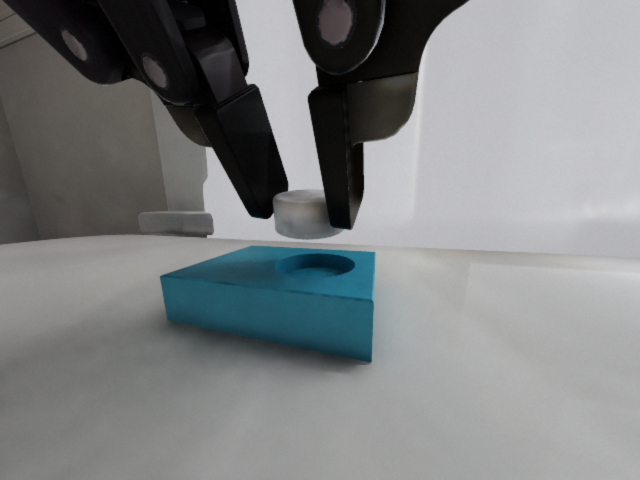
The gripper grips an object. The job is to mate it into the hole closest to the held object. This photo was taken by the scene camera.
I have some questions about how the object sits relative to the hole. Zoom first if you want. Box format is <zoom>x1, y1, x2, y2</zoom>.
<zoom>230, 170, 400, 340</zoom>
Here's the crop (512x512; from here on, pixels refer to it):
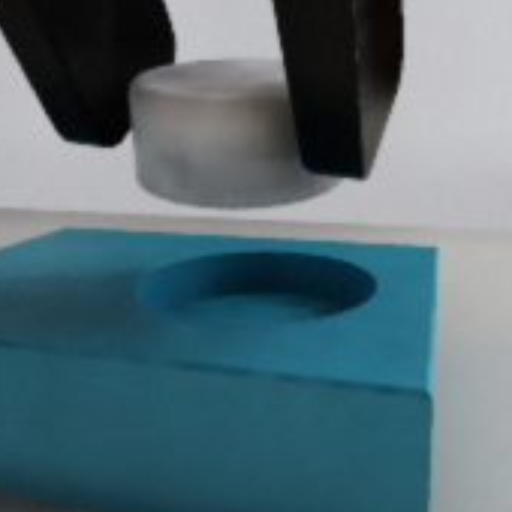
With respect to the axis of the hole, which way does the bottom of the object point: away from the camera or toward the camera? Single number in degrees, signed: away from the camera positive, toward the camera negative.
14
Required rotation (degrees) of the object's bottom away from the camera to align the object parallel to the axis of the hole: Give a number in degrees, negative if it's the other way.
-14
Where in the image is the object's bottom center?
[241, 167]
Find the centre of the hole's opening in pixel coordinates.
[257, 280]
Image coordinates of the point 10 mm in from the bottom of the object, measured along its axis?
[239, 93]
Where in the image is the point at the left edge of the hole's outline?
[137, 284]
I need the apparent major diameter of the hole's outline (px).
241 px
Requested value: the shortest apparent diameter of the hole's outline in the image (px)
74 px
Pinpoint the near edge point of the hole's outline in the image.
[259, 325]
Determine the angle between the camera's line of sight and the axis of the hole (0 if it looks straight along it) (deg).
73°
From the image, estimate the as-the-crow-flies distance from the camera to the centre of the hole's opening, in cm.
8.1 cm
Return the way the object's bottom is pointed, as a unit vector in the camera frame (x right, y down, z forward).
[0.01, 0.91, 0.41]
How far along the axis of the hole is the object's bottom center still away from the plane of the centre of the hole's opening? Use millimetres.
15.9 mm
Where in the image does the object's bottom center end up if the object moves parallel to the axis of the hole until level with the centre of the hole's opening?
[244, 280]
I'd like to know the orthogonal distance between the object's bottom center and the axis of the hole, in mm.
1.8 mm
